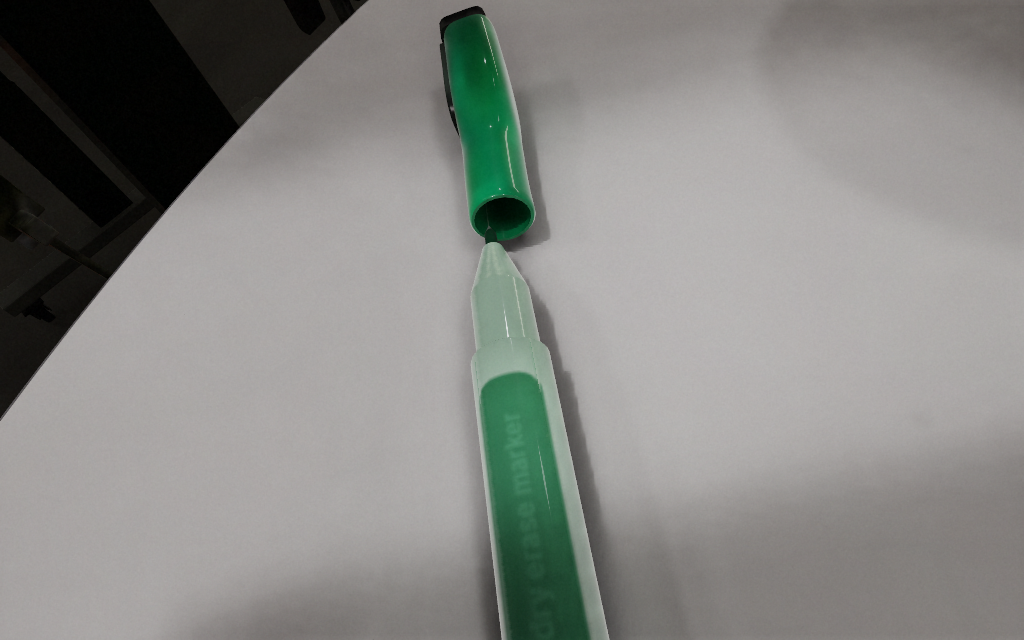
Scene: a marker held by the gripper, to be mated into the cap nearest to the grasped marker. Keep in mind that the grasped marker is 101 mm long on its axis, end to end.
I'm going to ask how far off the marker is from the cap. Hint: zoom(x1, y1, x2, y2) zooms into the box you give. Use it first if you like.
zoom(320, 150, 590, 420)
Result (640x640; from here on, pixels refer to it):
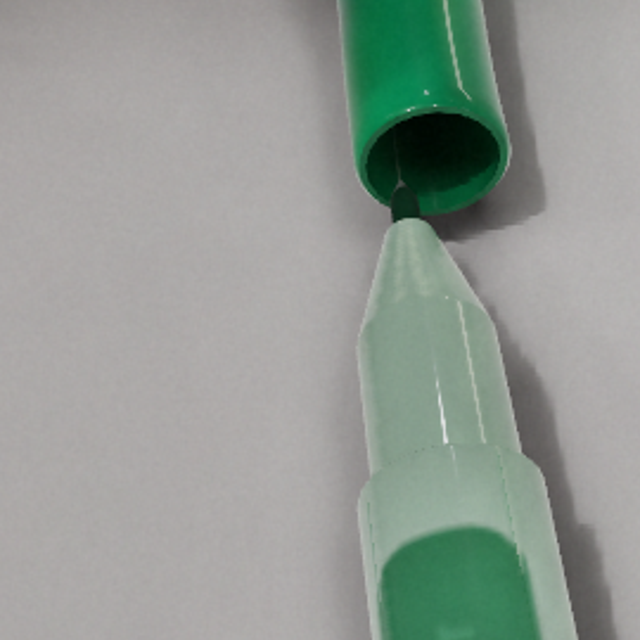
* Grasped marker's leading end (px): (400, 178)
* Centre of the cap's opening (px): (433, 163)
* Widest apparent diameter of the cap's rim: 134 px
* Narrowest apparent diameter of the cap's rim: 96 px
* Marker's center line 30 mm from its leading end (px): (464, 577)
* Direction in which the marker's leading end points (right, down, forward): [-0.13, -0.79, 0.60]
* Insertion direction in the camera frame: [-0.13, -0.80, 0.58]
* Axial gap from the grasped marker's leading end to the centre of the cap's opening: 2 mm
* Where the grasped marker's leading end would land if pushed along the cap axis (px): (396, 151)
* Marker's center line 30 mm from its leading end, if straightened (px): (463, 583)

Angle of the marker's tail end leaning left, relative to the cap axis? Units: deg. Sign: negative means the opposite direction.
0

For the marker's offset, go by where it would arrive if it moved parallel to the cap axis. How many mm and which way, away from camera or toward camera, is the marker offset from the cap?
2 mm toward the camera.

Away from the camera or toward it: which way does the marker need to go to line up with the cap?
away

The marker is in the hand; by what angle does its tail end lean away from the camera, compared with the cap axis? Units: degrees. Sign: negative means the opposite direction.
-1
